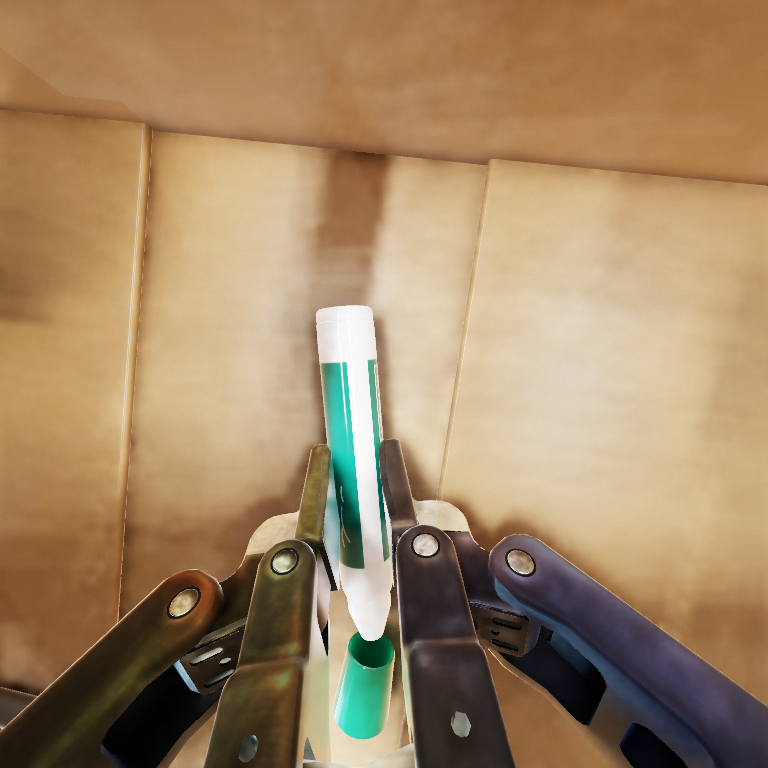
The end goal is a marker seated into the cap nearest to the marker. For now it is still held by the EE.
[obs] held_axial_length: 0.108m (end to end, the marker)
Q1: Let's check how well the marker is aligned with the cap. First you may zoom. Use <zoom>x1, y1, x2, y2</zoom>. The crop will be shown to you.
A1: <zoom>260, 518, 510, 768</zoom>
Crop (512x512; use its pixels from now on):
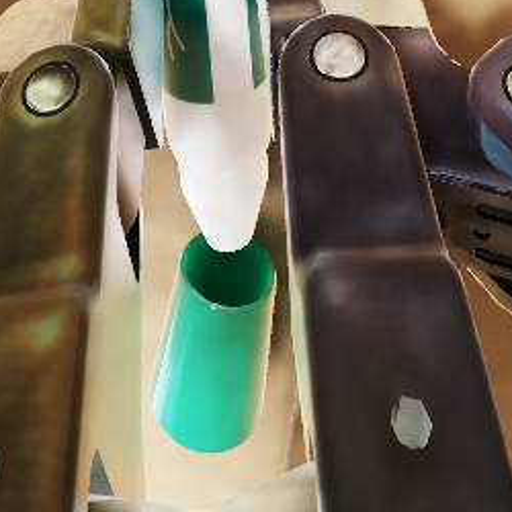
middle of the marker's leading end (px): (229, 231)
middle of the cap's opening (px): (227, 266)
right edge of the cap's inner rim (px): (271, 277)
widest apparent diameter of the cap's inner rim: 90 px
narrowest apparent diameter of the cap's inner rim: 74 px
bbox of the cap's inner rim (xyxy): [183, 230, 271, 307]
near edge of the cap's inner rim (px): (221, 306)
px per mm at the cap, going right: 6.1
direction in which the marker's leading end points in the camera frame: [0.08, 0.99, 0.10]
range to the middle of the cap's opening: 14.7 cm
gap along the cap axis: 5 mm
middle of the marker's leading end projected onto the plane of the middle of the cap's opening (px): (224, 258)
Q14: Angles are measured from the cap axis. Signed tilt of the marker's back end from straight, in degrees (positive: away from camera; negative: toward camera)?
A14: -2°
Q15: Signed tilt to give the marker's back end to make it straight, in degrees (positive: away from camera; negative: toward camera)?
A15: +2°
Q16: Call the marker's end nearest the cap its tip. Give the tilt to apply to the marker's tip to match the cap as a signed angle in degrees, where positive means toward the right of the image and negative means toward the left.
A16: -14°
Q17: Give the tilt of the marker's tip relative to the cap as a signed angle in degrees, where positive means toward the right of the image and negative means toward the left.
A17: +14°
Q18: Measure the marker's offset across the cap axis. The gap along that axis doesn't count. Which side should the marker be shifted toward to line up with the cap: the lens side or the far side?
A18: the lens side
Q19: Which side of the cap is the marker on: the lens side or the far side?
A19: the far side
